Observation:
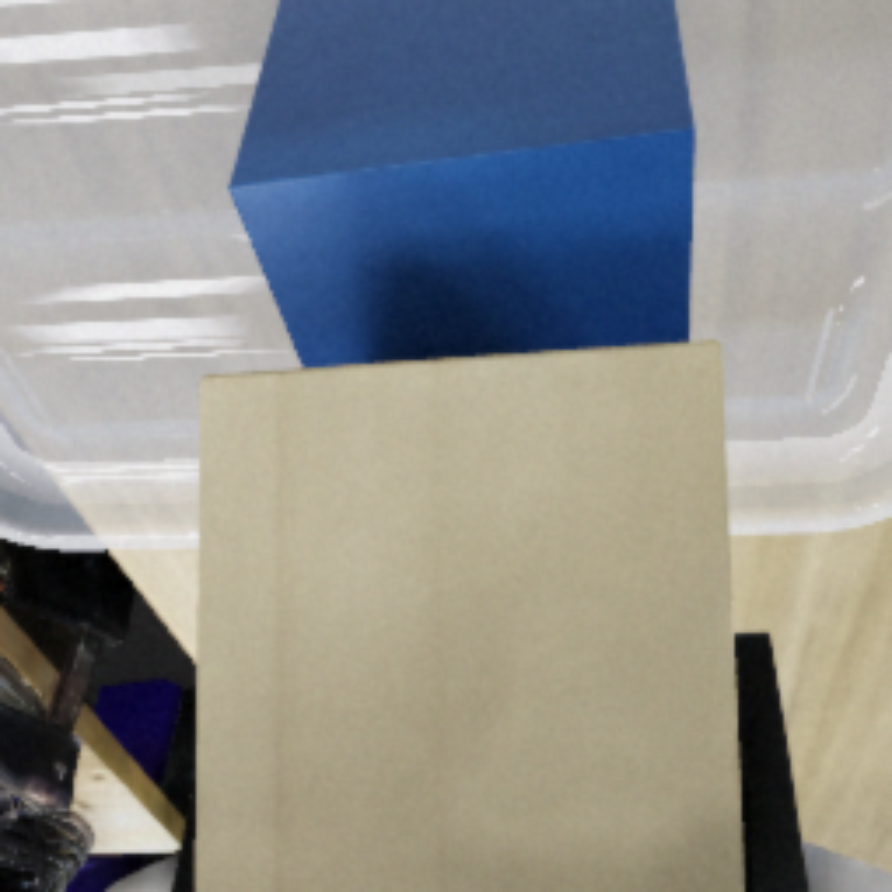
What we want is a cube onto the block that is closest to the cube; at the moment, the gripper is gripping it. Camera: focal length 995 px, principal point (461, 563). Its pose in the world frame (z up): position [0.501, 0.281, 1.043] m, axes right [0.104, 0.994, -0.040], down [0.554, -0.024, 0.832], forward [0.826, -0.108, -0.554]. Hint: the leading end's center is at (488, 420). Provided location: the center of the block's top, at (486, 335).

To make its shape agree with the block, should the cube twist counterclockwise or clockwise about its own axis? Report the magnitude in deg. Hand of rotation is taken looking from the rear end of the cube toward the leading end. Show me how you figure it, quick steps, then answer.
Across its leading end, its midline runs from (288, 431) to (704, 407)
Matched to the block, that would run from (288, 431) to (704, 407)
So it's rolled about 0°
=> 0°
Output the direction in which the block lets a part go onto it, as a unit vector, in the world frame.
[0.00, 0.00, -1.00]
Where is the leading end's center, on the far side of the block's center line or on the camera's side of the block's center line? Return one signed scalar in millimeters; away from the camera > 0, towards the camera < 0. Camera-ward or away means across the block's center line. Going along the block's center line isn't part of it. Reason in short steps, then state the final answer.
Leading end at (488, 420), block at (486, 335)
Gap along the axis ≈ 15.9 mm
Pushed straight on, it lands at (491, 327)
Its miss has a component of 8.4 px towards the camera
Scale that way ≈ 5.77 px/mm
Offset = 8.4 / 5.77 = 1.5 mm
=> -1.5
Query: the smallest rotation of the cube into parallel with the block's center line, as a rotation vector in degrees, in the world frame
[0, -28, 0]
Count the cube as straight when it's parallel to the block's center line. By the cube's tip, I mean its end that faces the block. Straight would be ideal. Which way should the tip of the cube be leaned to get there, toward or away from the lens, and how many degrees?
Away from the lens, 28°
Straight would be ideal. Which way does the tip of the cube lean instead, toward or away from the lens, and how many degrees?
Toward the lens, 28°
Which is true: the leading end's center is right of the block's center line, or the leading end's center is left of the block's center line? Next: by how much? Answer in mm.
Right, 0.6 mm
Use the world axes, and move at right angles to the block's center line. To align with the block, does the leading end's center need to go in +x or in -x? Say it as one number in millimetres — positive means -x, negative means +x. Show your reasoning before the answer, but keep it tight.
Move right ≈ -0.6 mm, along [0.11, 0.99, 0.00]
Move away from the camera ≈ 1.4 mm, along [0.99, -0.11, 0.00]
x: -0.6 × 0.11 + 1.4 × 0.99 = 1.3 mm
=> -1.3
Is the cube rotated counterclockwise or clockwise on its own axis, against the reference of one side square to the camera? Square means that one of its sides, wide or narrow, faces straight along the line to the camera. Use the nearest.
Counterclockwise
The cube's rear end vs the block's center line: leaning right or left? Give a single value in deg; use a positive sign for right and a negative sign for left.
3
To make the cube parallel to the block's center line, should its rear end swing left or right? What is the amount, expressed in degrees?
Left, 3°
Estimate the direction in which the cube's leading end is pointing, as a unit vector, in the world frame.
[-0.48, 0.00, -0.88]
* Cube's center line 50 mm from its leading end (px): (496, 845)
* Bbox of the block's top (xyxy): [223, 125, 698, 475]
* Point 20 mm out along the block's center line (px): (482, 453)
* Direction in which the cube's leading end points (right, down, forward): [-0.02, -1.00, 0.10]
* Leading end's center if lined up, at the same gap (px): (483, 427)
